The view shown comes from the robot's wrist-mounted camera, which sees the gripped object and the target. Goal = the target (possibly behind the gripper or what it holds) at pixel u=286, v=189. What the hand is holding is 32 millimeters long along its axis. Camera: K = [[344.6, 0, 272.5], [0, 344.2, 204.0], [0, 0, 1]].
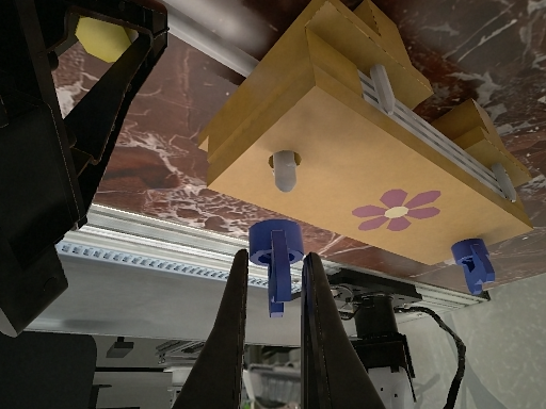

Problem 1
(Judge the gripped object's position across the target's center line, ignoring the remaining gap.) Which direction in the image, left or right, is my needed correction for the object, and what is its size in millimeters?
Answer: Right, 6.0 mm
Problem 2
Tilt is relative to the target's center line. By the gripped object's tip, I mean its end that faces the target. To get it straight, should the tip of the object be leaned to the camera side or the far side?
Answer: Lean it 3° to the far side.
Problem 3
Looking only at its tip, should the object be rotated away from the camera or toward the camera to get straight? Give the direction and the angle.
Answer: Away from the camera, 3°
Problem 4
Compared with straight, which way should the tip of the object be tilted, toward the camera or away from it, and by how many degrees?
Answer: Away from the camera, 3°
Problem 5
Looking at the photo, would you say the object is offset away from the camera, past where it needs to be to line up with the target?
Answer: Yes
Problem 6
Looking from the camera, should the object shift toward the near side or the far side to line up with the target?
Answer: Near side
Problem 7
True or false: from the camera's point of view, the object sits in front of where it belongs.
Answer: False
